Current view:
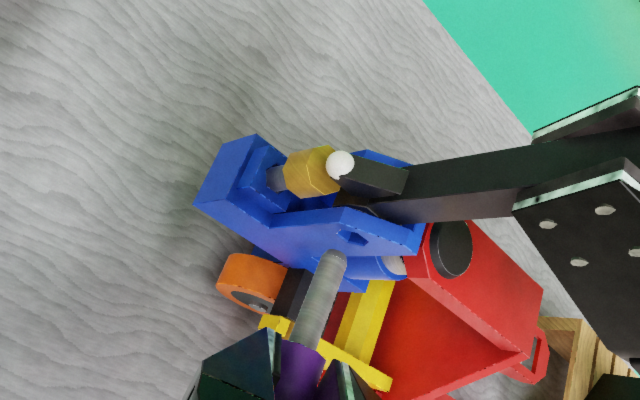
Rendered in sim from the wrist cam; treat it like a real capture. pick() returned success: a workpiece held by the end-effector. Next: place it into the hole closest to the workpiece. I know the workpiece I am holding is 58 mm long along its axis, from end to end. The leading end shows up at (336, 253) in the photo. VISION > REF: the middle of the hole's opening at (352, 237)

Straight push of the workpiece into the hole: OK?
Not yet. Tilt the workpiece's back end 4.7° further from the camera, pivoting on its leading end. Move the workpiece 2.6 mm to the right. Then slide it straight in.
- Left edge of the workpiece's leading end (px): (325, 249)
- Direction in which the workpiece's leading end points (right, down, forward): [0.34, -0.82, 0.46]
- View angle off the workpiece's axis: 67.1°
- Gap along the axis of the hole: 6.6 mm
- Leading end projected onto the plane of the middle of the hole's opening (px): (344, 234)
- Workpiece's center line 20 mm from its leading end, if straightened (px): (312, 317)
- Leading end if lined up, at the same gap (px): (344, 257)
